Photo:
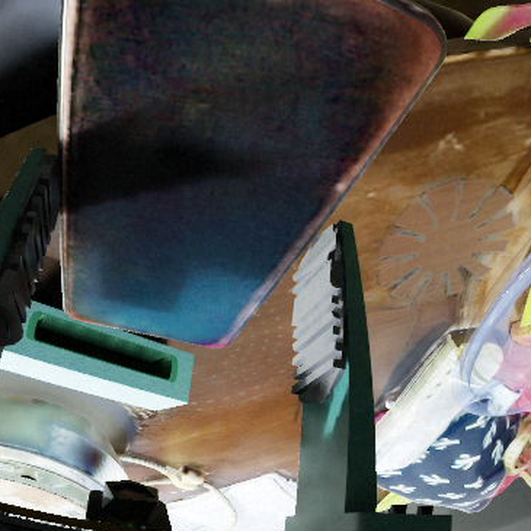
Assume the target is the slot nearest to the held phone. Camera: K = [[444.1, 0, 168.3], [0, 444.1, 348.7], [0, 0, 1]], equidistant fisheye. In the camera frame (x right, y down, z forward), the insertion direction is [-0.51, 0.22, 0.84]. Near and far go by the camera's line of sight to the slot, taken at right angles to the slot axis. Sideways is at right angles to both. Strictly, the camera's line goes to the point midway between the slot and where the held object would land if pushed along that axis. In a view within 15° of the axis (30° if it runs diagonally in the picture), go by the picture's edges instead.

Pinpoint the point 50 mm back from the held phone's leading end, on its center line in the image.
(167, 267)
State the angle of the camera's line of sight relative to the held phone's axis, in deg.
26°
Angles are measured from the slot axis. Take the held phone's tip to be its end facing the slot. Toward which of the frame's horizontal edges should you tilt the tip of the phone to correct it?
Toward the top edge
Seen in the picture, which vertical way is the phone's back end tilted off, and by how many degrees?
Up, 17°
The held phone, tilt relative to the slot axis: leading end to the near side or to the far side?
Far side
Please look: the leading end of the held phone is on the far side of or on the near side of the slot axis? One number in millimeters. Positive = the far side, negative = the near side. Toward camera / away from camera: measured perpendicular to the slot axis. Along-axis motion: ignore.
+0.2
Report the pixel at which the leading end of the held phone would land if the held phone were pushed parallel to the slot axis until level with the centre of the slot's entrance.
(108, 349)
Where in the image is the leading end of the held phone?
(146, 327)
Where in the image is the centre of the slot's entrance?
(107, 348)
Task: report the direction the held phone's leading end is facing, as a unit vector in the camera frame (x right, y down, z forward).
[-0.18, 0.37, 0.91]
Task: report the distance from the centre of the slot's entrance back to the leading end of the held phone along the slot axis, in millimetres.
43.3 mm
